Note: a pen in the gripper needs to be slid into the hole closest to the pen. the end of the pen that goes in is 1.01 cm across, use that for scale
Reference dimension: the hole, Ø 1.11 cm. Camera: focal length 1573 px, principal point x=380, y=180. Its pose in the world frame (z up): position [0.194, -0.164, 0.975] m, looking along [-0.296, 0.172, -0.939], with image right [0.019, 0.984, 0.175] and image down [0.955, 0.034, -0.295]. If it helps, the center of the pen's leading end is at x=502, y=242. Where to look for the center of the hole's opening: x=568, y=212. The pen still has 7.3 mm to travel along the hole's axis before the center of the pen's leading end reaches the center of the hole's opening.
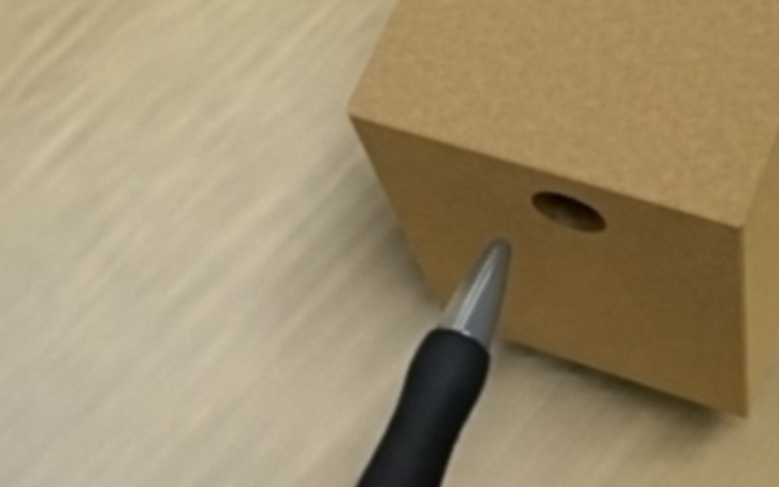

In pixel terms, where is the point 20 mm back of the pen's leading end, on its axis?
x=452, y=362
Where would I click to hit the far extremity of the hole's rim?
x=562, y=225
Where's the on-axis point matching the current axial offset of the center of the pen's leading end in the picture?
x=549, y=258
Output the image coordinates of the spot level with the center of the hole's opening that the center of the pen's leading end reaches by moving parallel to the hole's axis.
x=522, y=198
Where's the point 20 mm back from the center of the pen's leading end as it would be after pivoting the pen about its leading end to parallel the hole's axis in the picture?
x=447, y=372
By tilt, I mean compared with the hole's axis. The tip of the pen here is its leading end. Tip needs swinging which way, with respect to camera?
Toward the camera.
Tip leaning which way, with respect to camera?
Away from the camera.
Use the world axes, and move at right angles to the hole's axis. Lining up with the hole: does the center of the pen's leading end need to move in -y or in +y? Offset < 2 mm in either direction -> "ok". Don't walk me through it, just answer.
+y
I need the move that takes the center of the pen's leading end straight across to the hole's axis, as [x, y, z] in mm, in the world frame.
[2.7, 5.8, 2.6]
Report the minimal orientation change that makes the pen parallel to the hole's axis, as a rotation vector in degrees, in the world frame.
[5, 10, 1]
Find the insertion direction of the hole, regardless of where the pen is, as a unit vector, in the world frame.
[-0.91, 0.42, 0.00]
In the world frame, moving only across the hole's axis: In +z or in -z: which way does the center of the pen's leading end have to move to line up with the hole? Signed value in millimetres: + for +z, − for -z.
+3
